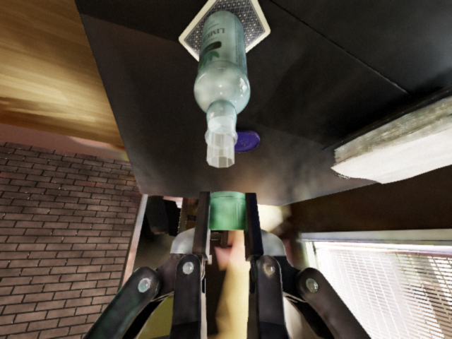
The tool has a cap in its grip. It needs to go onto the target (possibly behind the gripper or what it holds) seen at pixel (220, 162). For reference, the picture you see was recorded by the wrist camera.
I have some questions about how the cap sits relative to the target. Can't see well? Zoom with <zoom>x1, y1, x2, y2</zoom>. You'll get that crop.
<zoom>170, 130, 280, 240</zoom>
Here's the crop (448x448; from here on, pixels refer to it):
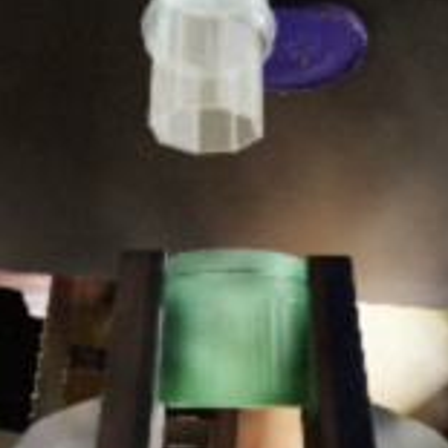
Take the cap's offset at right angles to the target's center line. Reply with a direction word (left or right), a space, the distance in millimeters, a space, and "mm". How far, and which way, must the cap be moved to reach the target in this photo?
left 5.0 mm
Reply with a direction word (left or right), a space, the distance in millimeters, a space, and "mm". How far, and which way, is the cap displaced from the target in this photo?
right 5.0 mm
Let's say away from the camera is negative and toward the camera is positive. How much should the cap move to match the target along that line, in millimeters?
+6.6 mm
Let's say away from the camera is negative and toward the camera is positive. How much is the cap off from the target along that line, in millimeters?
-6.6 mm
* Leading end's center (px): (234, 266)
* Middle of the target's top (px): (207, 130)
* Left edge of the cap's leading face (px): (162, 265)
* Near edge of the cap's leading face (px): (236, 248)
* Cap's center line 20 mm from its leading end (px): (233, 389)
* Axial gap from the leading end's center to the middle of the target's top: 22.9 mm
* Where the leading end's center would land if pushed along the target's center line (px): (234, 146)
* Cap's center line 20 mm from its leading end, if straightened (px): (234, 389)
